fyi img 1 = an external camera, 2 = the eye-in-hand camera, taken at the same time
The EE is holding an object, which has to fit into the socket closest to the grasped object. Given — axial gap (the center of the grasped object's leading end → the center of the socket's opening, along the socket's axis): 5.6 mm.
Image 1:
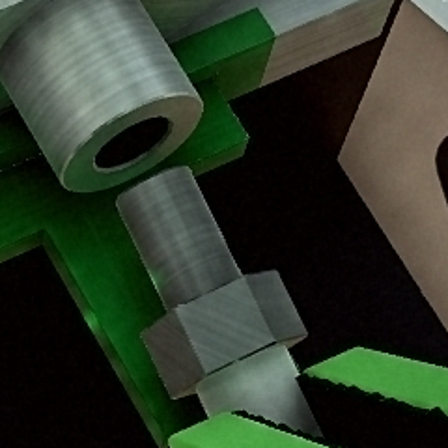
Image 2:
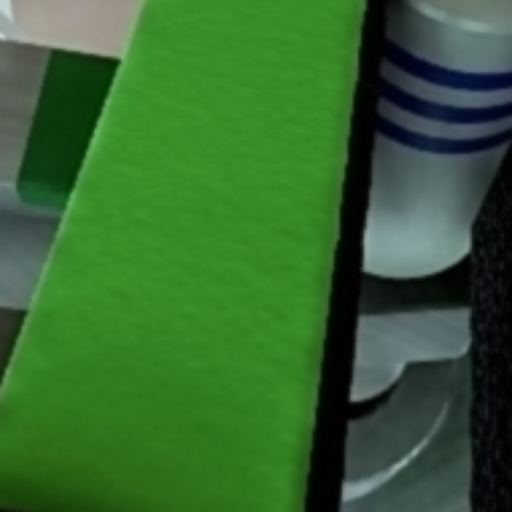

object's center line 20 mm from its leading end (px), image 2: [383, 223]
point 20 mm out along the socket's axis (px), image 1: [212, 278]
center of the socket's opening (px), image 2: [333, 356]
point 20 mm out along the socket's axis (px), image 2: [353, 296]
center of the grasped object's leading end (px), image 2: [344, 339]
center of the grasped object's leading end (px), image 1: [151, 183]
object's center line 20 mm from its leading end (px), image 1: [222, 330]

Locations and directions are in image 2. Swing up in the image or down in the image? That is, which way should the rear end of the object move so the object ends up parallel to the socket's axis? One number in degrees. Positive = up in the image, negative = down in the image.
-10

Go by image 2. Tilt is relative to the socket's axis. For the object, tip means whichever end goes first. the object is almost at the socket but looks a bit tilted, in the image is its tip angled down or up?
its tip is angled down.
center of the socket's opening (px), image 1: [132, 144]

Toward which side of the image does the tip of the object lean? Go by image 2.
Left

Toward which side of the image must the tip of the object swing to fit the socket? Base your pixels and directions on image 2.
Right
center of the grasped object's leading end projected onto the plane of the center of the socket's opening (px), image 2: [339, 354]
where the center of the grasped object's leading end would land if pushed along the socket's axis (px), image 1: [129, 146]

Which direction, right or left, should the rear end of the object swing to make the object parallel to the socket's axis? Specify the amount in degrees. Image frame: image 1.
5 degrees right

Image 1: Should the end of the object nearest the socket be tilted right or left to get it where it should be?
left
